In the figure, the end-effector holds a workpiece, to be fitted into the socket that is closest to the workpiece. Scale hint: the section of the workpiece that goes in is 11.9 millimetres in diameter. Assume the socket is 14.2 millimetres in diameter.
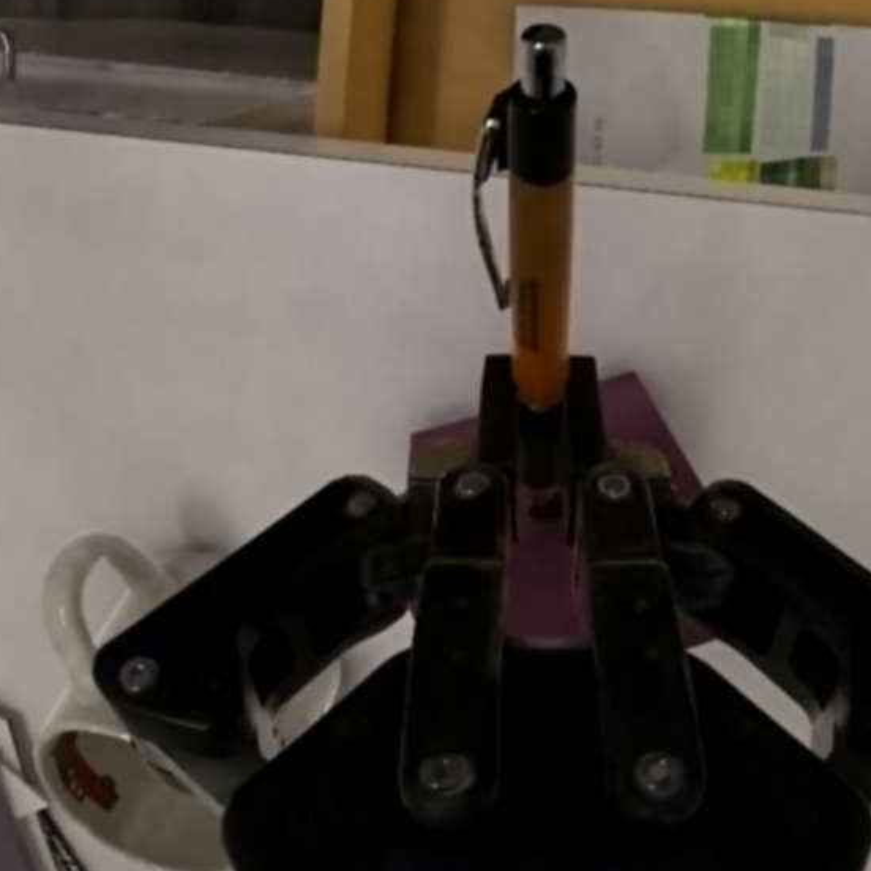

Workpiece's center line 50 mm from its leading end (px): [540, 395]
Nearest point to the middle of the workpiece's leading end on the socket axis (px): [549, 493]
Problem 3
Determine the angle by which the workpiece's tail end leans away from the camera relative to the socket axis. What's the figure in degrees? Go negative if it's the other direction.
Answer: -34
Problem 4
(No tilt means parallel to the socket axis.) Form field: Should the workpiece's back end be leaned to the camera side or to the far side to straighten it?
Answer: The back end should be leaned 34° to the far side.
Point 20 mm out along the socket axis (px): [533, 442]
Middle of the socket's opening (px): [553, 506]
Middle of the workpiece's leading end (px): [539, 500]
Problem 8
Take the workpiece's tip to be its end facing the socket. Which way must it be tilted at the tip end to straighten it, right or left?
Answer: right
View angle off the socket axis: 59°
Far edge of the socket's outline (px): [549, 493]
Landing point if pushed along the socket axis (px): [544, 513]
